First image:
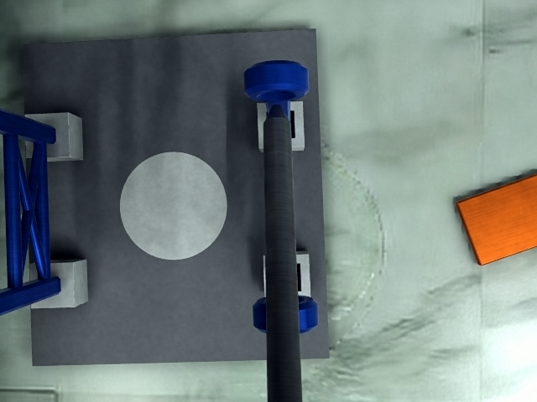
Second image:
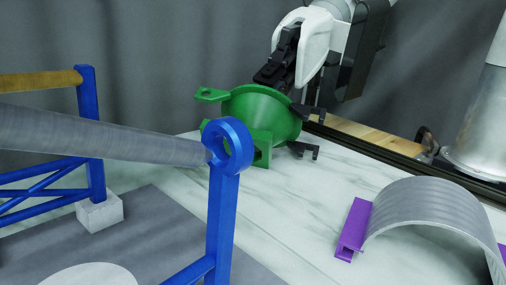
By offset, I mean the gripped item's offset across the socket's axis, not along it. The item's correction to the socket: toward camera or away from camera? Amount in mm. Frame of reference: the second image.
Toward camera, 1.7 mm.

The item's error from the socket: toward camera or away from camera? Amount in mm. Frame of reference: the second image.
Away from camera, 1.7 mm.

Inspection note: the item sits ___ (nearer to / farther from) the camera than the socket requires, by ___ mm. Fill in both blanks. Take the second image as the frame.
Farther from, 1.7 mm

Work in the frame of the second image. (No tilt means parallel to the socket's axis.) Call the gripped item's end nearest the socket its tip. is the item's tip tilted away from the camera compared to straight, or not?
yes

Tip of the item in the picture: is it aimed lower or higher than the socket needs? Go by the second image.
lower

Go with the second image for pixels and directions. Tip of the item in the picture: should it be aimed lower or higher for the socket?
higher

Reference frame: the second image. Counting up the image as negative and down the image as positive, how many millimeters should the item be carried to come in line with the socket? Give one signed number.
-1.9 mm

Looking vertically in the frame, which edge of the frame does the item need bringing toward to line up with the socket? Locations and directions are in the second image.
The top edge
